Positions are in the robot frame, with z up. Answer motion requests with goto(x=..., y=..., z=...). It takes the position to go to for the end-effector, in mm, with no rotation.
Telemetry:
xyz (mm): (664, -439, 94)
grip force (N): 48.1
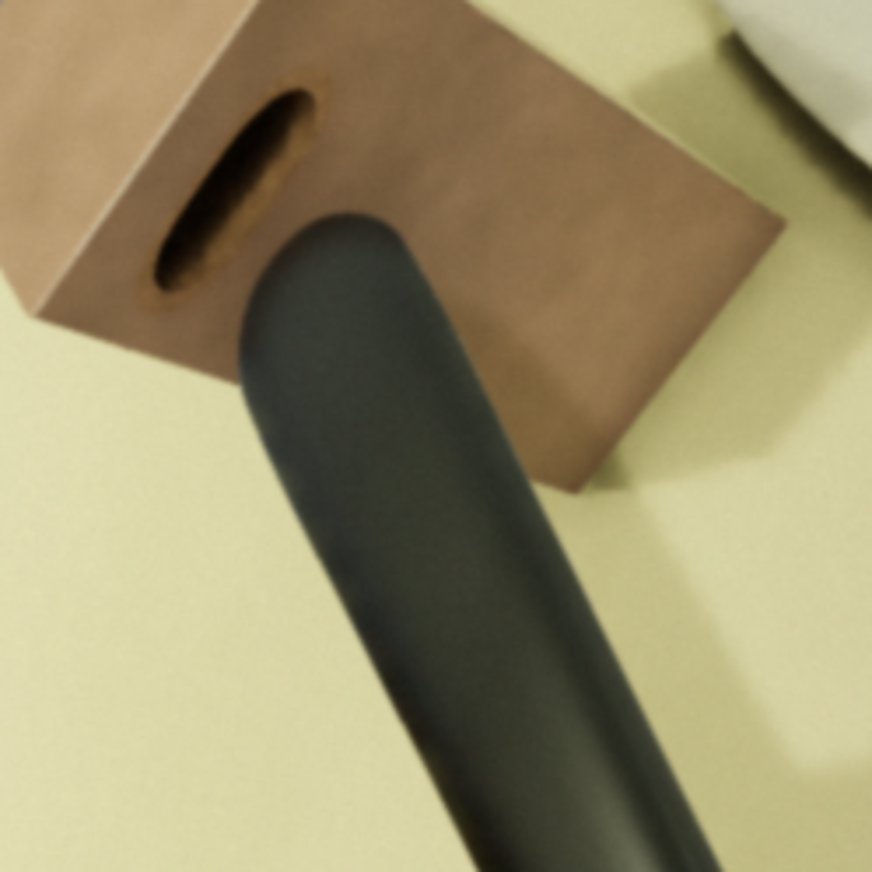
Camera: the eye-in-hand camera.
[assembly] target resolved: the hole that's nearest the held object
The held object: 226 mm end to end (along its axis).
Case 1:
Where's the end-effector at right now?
(664, -439, 94)
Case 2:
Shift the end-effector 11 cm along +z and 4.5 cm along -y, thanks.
goto(x=664, y=-484, z=204)
